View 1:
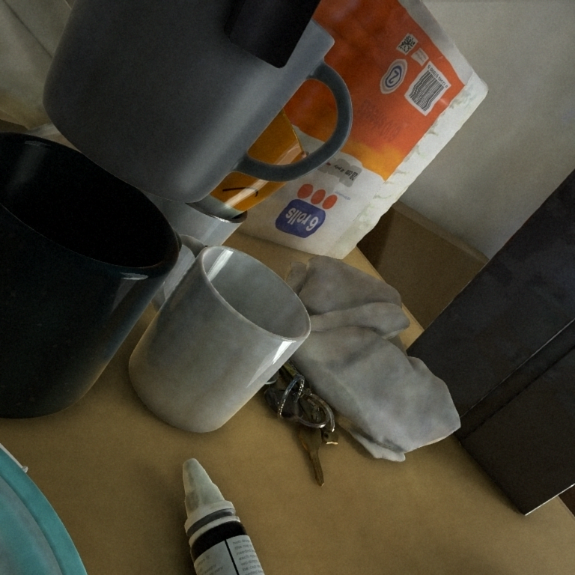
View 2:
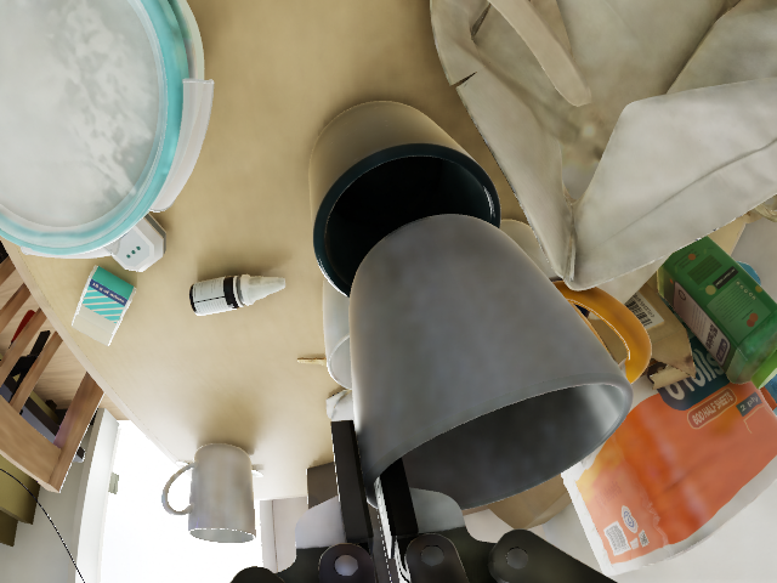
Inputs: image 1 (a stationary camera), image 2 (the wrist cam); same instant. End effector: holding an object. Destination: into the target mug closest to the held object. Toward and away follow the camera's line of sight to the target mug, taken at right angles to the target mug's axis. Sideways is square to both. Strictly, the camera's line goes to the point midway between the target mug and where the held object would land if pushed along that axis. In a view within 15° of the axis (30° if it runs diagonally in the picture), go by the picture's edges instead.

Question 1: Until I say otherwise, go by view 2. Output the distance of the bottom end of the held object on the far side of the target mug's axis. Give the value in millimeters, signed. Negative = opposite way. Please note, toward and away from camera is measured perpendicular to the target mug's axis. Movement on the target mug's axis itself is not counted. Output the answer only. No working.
8
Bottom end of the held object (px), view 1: (130, 146)
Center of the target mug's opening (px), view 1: (85, 199)
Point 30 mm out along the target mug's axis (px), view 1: (118, 142)
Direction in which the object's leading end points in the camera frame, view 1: [-0.60, 0.71, 0.38]
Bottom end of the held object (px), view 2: (436, 287)
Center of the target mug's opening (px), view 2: (412, 239)
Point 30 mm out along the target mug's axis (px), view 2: (429, 277)
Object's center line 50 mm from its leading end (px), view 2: (474, 379)
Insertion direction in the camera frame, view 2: [-0.19, -0.65, 0.74]
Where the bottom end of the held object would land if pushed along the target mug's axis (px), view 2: (419, 249)
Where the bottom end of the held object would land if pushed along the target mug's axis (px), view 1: (98, 199)
